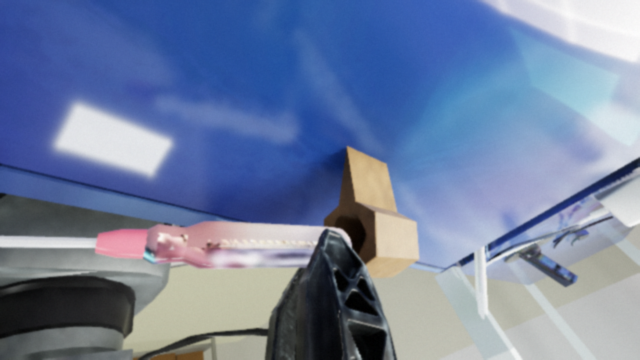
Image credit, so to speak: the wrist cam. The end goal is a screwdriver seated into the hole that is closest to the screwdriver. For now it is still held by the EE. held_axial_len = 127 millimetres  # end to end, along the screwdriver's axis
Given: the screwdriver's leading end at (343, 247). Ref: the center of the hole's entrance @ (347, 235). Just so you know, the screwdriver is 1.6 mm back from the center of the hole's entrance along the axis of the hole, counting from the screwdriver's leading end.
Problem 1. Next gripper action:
Tilt the screwdriver's back end 3° up in the image and 8° towards the camera, pivoting on its leading end. Move the screwdriver 5 mm up in the image. Then guide it straight in.
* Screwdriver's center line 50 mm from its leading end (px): (236, 245)
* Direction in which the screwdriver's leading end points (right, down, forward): [0.82, 0.15, 0.56]
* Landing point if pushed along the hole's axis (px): (346, 247)
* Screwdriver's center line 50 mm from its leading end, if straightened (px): (245, 238)
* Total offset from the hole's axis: 5 mm
